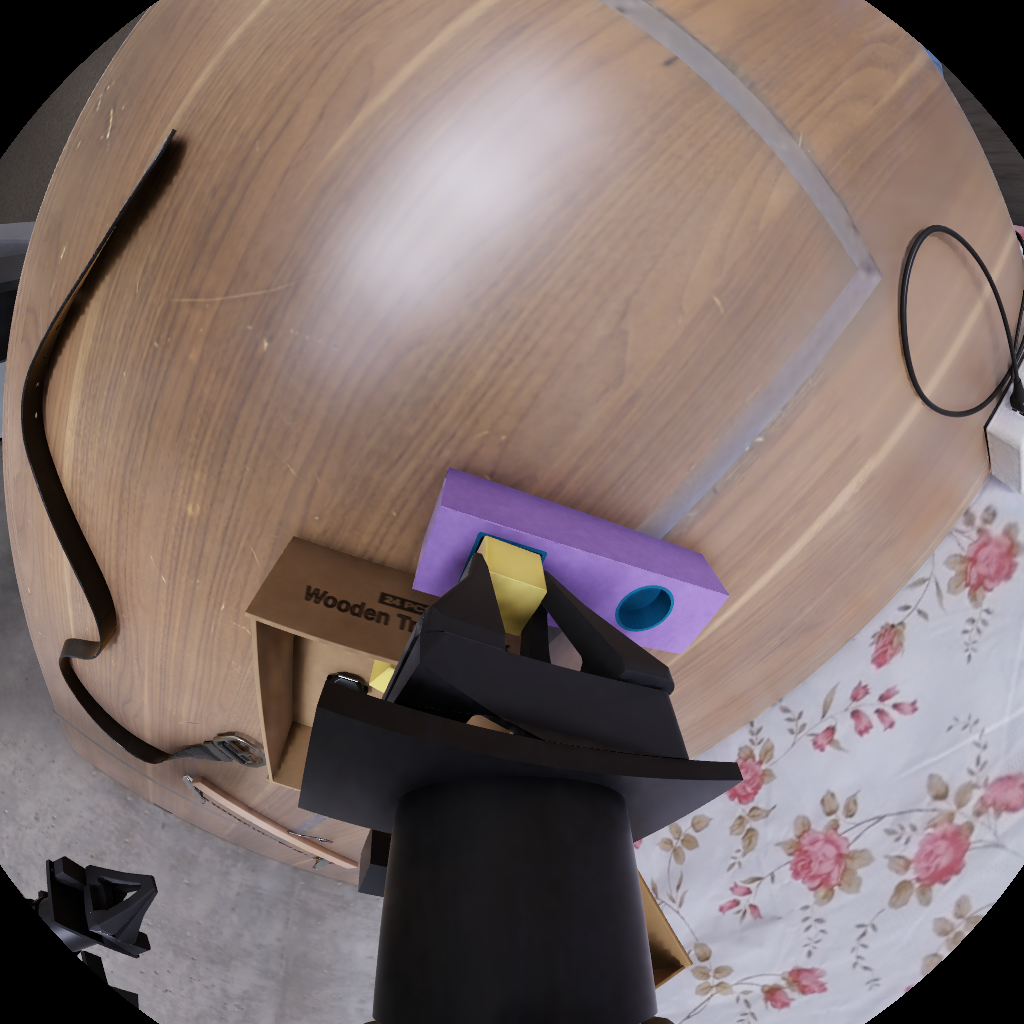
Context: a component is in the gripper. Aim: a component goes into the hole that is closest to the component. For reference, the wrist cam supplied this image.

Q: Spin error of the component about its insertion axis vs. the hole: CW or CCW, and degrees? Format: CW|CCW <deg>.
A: CW 4
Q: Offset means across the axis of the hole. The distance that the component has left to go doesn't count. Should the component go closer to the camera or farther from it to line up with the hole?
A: Farther
